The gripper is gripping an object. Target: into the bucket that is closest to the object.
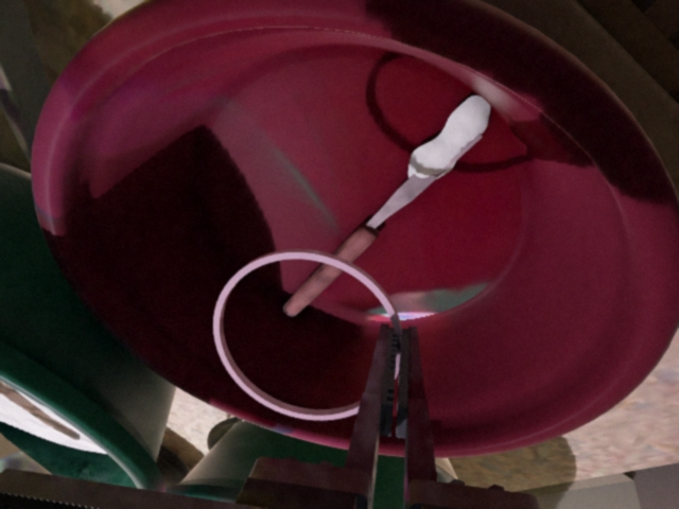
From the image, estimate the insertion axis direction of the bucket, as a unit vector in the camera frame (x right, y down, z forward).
[0.23, -0.67, 0.71]
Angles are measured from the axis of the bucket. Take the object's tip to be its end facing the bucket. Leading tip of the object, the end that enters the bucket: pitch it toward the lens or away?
Toward the lens
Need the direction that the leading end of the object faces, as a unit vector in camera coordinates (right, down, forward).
[0.16, -0.36, 0.92]
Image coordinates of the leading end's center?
(307, 338)
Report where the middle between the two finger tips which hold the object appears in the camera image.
(398, 338)
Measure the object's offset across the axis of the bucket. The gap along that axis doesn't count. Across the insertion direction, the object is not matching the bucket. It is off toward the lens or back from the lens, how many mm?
Toward the lens, 20.9 mm.
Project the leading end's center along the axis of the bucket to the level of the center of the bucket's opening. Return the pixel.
(323, 291)
